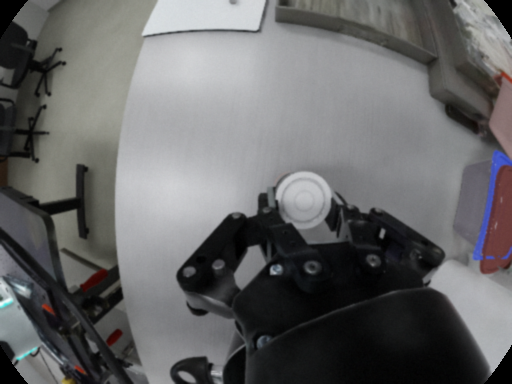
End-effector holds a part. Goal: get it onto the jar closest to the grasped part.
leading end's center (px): (300, 198)
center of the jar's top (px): (298, 196)
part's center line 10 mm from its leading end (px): (303, 200)
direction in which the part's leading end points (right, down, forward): [0.02, -0.14, 0.99]
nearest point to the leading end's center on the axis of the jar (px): (300, 198)

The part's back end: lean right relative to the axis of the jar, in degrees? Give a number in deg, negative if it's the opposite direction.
2.9
